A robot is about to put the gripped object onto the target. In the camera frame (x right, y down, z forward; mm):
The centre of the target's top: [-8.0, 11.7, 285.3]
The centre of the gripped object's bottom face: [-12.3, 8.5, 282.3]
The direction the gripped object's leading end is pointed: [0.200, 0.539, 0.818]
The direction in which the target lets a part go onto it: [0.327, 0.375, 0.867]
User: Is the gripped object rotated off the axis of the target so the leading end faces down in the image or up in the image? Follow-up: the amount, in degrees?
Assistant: Down, 10°
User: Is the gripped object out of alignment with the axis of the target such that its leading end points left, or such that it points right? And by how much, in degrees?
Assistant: Left, 7°
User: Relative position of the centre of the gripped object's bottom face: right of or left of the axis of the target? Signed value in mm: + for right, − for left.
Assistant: -2.7
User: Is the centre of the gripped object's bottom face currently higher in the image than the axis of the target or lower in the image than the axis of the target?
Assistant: Higher
